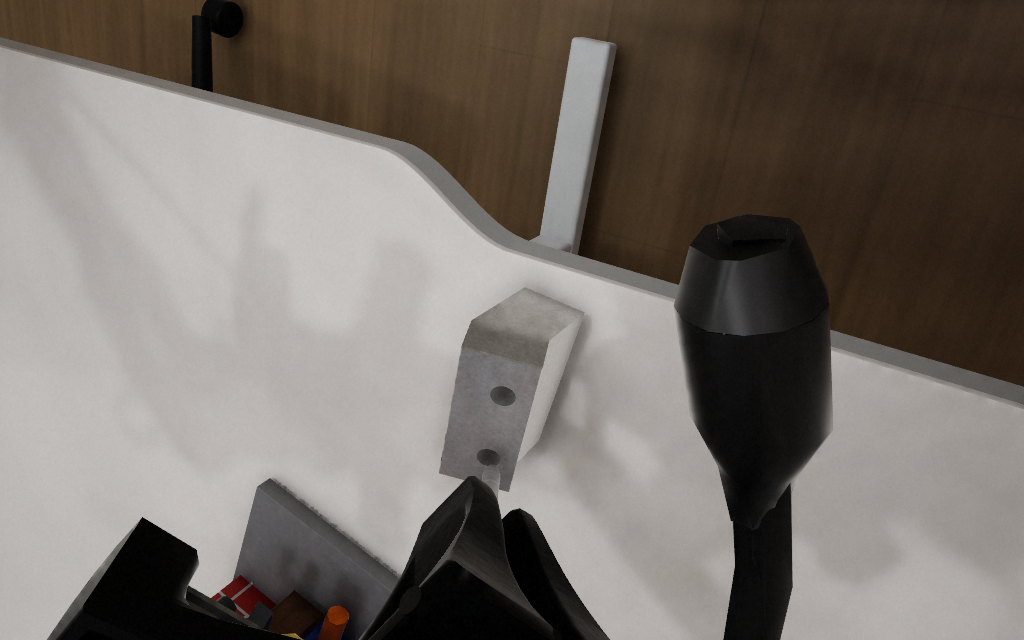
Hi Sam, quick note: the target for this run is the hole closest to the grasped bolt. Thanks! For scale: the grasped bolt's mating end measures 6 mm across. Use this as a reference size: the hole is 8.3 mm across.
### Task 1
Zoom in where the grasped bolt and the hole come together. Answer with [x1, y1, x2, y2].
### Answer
[450, 420, 550, 520]
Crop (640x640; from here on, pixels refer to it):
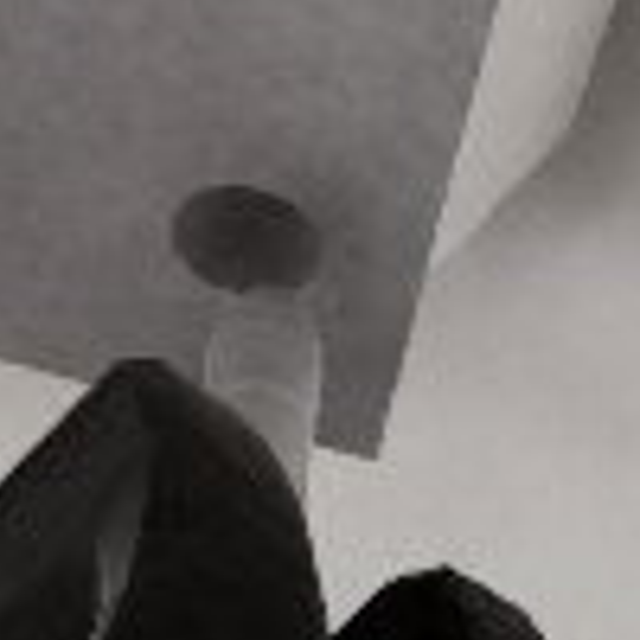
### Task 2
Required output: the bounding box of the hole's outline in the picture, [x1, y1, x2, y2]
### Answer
[169, 186, 322, 296]
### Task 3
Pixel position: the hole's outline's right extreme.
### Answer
(320, 263)
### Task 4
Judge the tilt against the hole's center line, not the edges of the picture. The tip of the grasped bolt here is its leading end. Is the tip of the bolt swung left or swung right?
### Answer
It's swung left.
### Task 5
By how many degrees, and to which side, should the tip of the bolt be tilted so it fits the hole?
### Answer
5° to the right
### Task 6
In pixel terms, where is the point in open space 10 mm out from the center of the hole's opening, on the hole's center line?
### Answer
(205, 381)
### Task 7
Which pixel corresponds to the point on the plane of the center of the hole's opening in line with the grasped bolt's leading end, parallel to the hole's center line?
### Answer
(286, 252)
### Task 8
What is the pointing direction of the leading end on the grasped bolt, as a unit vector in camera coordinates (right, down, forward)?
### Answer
[0.06, -0.48, 0.88]
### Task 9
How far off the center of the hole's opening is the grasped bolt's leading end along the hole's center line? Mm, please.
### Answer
3.6 mm
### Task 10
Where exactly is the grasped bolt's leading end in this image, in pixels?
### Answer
(272, 301)
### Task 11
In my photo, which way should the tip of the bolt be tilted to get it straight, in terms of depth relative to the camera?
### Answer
Toward the camera
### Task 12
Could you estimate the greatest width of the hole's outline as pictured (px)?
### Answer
156 px
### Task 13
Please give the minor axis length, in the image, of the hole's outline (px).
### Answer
106 px
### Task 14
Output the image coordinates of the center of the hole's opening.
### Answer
(245, 241)
